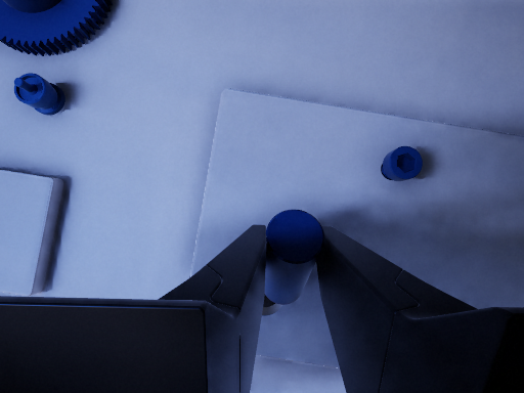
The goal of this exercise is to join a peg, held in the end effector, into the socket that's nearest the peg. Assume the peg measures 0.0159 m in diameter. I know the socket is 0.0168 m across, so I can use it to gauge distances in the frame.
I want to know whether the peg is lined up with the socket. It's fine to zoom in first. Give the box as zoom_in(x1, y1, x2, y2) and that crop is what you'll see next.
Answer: zoom_in(170, 173, 390, 393)
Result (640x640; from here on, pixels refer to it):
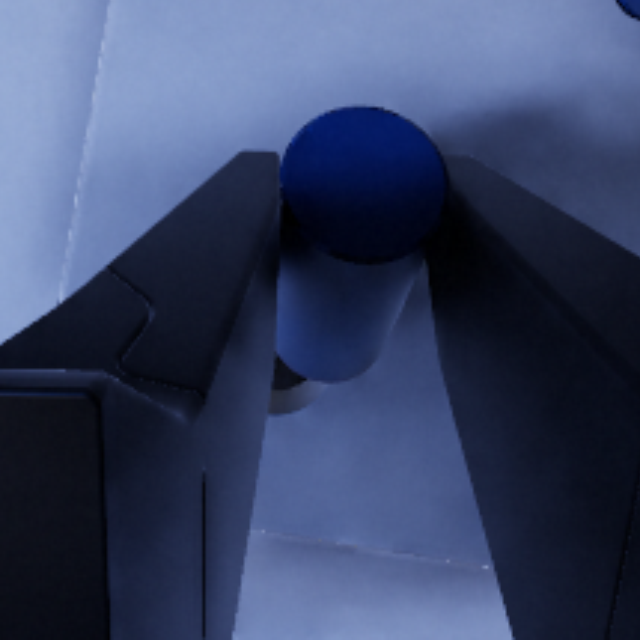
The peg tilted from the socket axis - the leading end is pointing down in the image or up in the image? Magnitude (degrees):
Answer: 25 degrees down
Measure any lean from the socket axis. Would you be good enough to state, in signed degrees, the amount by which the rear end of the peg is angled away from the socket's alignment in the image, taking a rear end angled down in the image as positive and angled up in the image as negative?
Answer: -25°
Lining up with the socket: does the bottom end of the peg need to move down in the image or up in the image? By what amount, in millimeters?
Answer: 5.1 mm down
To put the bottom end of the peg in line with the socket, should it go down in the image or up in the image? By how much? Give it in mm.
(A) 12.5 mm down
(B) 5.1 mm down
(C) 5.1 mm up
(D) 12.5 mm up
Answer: B
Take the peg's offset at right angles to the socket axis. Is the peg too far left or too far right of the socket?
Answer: right
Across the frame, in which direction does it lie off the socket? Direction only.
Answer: right
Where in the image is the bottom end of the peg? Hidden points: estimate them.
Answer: (327, 323)
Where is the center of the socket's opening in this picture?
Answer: (275, 352)
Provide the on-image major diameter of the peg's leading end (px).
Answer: 121
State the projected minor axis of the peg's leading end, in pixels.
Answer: 116
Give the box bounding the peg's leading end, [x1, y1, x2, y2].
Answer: [268, 265, 387, 383]
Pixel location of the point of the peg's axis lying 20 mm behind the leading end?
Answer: (339, 276)
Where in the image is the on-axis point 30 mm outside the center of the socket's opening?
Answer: (280, 407)
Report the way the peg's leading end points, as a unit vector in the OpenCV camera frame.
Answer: [-0.02, 0.48, 0.88]
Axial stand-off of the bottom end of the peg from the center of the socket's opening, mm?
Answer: Unclear from nearly end-on: roughly 0 to 11 mm. A look from the side would settle it.
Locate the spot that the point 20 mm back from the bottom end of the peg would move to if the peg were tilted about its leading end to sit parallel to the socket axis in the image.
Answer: (339, 353)
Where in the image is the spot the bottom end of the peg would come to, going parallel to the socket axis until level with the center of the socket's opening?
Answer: (324, 315)
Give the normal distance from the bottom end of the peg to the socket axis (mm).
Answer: 8.5
